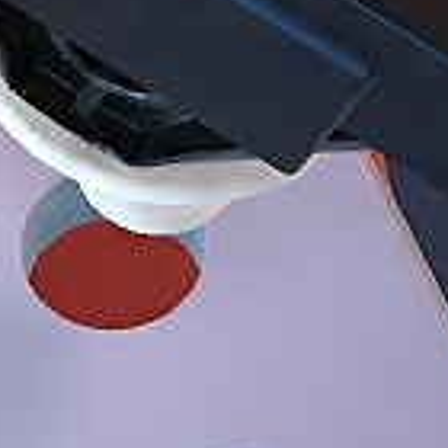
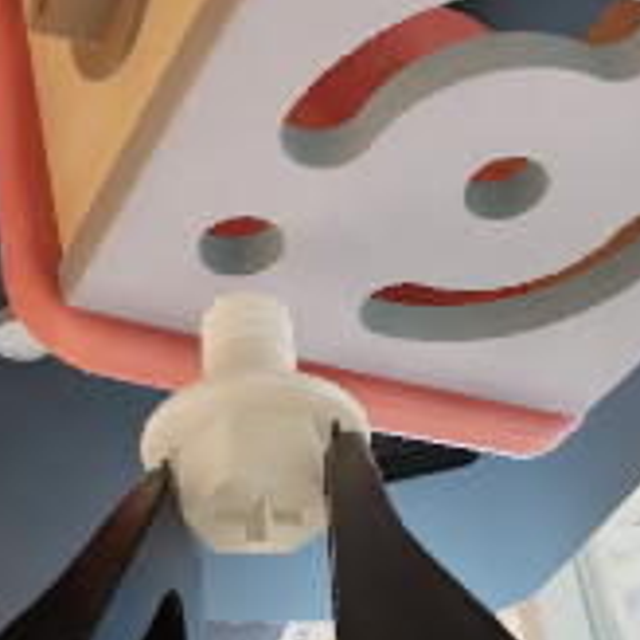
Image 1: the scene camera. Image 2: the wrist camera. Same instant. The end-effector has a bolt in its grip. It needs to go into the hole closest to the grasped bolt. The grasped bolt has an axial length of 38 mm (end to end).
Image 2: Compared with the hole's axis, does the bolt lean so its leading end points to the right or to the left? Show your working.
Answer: Leading end at (247, 313)
30 mm back along its center line: (259, 467)
If it were straight, that would be at (266, 476)
The difference has a component of 5.7 px to the left
At about 6.98 px/mm, that's 5.7 / 6.98 = 0.8 mm
Its tail end leans asin(0.8 / 30) = 2° that way, so its leading end points to the right
=> right
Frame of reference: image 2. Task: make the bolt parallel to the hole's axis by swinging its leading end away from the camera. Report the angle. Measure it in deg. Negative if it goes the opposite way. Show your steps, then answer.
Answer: Leading end at (247, 313)
30 mm back along its center line: (259, 467)
If it were straight, that would be at (266, 476)
The difference has a component of 8.8 px nearer to the camera
At about 3.47 px/mm, that's 8.8 / 3.47 = 2.5 mm
Its tail end leans asin(2.5 / 30) = 5° that way, so its leading end points further from the camera
=> -5
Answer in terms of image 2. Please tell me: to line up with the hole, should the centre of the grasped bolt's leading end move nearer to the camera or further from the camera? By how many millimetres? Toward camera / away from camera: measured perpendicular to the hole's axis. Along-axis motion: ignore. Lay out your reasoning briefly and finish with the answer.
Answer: Image 2: leading end at (247, 313), hole at (240, 247)
Image 1: leading end at (156, 169), hole at (112, 247)
Let g be the gap along the axis, d the offset away from image 2's camera, and s the offset to the right in image 2
s ≈ -0.3 mm
In image 2 it looks 10.5 mm out along the axis: 0.75 g + 0.66 d = 10.5
In image 1 it looks 3.9 mm across the axis (right is positive): -0.76 d - 0.65 s = 3.9
Solving: g = 18.3 mm, d = -4.9 mm
=> further, 4.9 mm
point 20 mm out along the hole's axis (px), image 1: (104, 129)
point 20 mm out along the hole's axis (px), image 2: (252, 340)
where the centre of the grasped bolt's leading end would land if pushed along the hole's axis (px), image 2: (237, 228)
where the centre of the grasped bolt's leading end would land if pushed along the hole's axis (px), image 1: (161, 275)
